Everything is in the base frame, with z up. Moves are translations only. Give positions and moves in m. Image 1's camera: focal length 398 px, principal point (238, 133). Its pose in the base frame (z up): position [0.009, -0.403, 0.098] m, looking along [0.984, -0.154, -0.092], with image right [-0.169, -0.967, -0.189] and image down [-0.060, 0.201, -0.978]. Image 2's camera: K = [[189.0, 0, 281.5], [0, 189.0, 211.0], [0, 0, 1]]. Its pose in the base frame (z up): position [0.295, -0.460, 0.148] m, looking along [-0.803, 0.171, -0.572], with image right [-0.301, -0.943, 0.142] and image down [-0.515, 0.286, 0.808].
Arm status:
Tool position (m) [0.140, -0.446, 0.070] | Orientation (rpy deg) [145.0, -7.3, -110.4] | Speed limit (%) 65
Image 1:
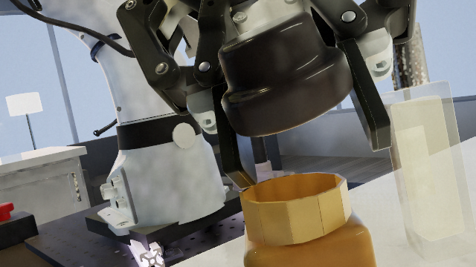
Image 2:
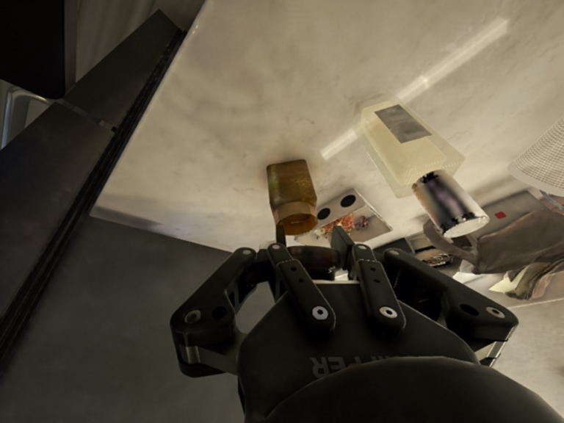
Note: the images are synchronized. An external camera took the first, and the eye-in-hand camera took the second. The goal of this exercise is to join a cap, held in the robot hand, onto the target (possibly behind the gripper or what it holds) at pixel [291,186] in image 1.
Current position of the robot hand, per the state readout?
[0.140, -0.446, 0.070]

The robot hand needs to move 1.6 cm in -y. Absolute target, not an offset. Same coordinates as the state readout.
[0.140, -0.462, 0.070]
